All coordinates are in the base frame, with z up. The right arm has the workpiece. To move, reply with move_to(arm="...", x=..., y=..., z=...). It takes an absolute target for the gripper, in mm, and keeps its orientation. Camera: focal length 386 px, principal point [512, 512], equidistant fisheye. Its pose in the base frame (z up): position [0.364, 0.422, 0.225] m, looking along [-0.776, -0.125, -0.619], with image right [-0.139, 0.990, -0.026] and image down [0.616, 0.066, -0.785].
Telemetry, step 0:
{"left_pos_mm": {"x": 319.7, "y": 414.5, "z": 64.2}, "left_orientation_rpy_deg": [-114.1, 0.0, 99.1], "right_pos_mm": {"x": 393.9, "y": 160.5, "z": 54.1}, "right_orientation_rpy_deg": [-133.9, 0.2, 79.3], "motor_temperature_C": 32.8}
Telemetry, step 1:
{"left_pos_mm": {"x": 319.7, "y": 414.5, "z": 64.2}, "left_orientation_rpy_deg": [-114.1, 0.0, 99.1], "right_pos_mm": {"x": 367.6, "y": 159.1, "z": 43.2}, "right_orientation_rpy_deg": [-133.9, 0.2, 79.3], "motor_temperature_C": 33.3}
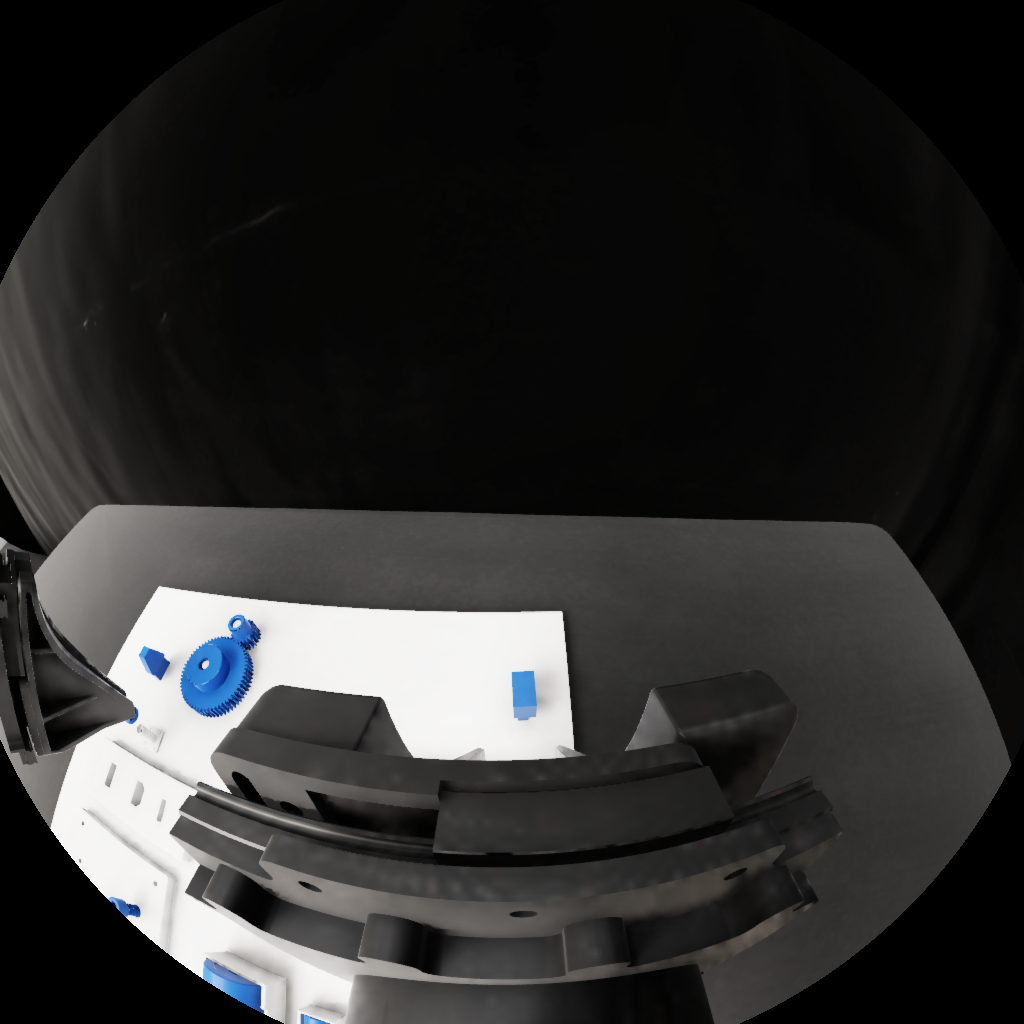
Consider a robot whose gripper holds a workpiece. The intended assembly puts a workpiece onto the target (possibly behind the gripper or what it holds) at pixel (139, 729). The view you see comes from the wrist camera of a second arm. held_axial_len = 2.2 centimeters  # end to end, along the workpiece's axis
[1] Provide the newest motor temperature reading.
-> 33.3 C
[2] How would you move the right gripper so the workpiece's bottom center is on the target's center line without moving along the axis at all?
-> move_to(arm="right", x=372.4, y=166.9, z=43.2)
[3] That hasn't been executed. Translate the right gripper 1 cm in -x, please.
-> move_to(arm="right", x=357.6, y=159.1, z=43.2)
